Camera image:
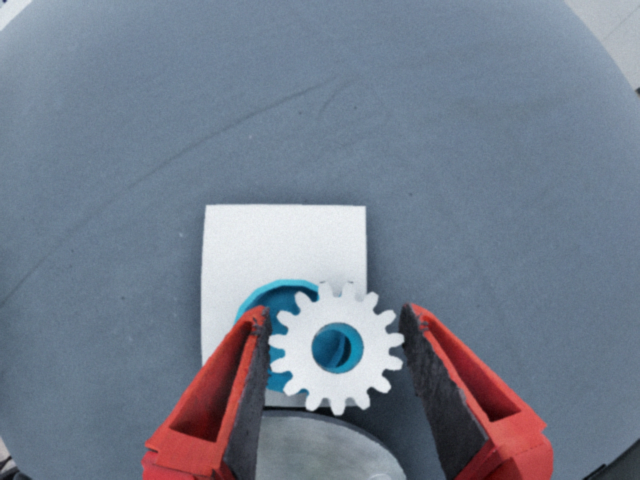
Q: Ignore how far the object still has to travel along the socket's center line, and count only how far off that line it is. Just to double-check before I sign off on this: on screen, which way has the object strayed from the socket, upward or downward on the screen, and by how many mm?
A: Downward, 2 mm

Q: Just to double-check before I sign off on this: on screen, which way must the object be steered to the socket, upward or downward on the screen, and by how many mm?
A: Upward, 2 mm

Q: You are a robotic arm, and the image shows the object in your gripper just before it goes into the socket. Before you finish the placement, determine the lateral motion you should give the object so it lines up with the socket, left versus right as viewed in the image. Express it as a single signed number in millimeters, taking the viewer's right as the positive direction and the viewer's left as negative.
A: -16 mm

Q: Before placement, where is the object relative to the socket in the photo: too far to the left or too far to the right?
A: It's too far to the right.

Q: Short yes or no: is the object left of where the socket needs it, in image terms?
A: No

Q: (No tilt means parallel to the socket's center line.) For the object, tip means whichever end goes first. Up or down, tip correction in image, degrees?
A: Up 13.6°

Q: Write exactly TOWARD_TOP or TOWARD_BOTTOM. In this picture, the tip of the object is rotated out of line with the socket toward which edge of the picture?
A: TOWARD_BOTTOM

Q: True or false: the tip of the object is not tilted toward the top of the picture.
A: True
